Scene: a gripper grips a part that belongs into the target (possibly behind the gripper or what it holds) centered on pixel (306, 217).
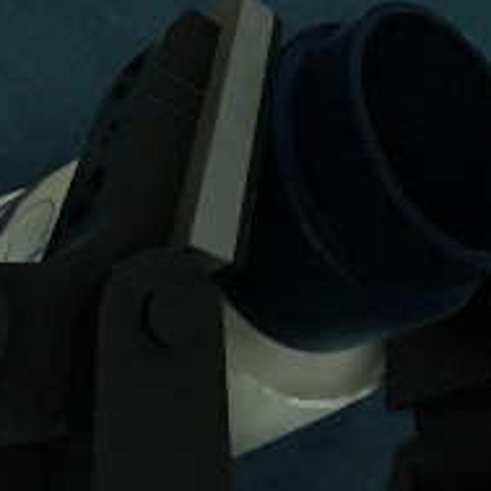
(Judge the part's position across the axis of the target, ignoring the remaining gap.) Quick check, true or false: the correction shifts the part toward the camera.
False

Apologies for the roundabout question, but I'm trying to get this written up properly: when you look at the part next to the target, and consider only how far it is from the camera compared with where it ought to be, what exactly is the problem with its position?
It's too close to the camera

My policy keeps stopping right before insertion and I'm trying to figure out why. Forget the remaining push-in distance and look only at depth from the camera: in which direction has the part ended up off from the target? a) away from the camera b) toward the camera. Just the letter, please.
b

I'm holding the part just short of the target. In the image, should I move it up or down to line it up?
down

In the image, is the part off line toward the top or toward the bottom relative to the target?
Toward the top

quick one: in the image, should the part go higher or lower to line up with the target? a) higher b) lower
b
